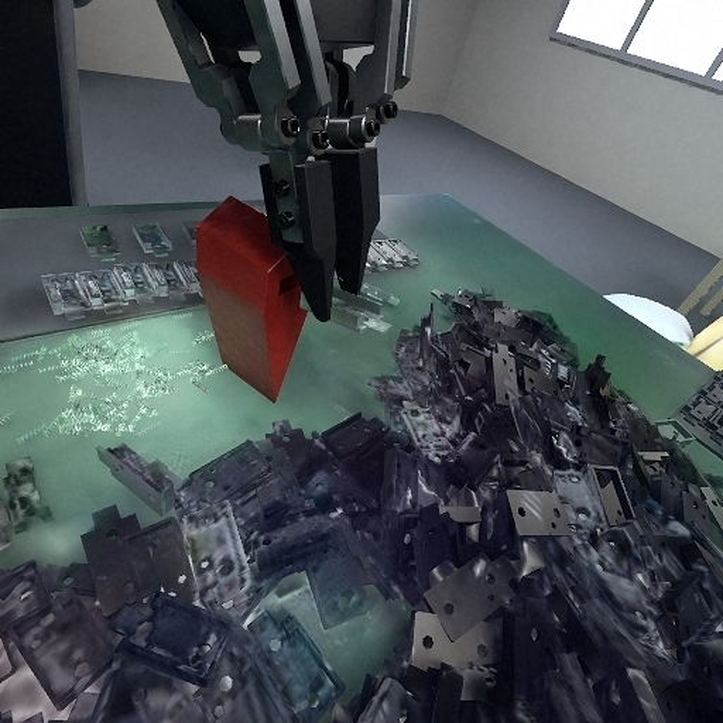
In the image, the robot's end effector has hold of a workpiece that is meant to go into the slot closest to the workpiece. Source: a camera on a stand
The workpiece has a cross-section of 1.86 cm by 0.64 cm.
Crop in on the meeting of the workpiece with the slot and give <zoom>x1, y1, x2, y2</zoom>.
<zoom>250, 240, 420, 410</zoom>
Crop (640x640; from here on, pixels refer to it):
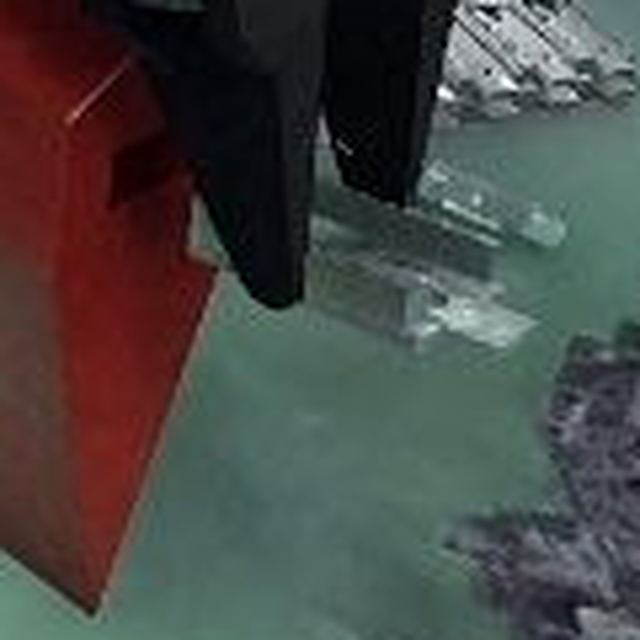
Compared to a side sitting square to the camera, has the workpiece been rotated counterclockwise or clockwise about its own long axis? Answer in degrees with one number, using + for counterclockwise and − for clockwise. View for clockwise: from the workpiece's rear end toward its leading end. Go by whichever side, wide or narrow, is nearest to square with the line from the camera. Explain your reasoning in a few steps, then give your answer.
Across its leading end, its midline runs from [236, 230] to [241, 179]
Square to the camera, that would run from [228, 231] to [249, 178]
So it's rolled about 28° counterclockwise
Answer: 28
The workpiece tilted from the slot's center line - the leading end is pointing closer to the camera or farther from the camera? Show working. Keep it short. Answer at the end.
If it were straight, the workpiece would be seen about 62° from end-on
It's seen about 57° from end-on
Its rear end leans 62 - 57 = 5° closer to the camera, so its leading end points farther from the camera
Answer: Farther
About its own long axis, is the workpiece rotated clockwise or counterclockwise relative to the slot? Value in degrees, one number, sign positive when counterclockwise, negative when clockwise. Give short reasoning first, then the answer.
Across its leading end, its midline runs from [236, 230] to [241, 179]
Matched to the slot, that would run from [238, 230] to [239, 179]
So it's rolled about 5° clockwise
Answer: -5
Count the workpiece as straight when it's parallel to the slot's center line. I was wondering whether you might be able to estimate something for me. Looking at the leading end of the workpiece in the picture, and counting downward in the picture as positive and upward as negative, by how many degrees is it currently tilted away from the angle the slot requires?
+8°
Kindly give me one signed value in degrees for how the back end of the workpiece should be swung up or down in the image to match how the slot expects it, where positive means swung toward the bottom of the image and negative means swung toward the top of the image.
+8°
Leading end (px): [239, 205]
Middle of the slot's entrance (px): [171, 153]
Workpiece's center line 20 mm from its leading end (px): [382, 264]
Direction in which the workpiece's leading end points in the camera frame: [-0.83, -0.39, 0.40]
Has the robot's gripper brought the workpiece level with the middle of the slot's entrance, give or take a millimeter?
No
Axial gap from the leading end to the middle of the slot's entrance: 8.9 mm
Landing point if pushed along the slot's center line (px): [180, 168]
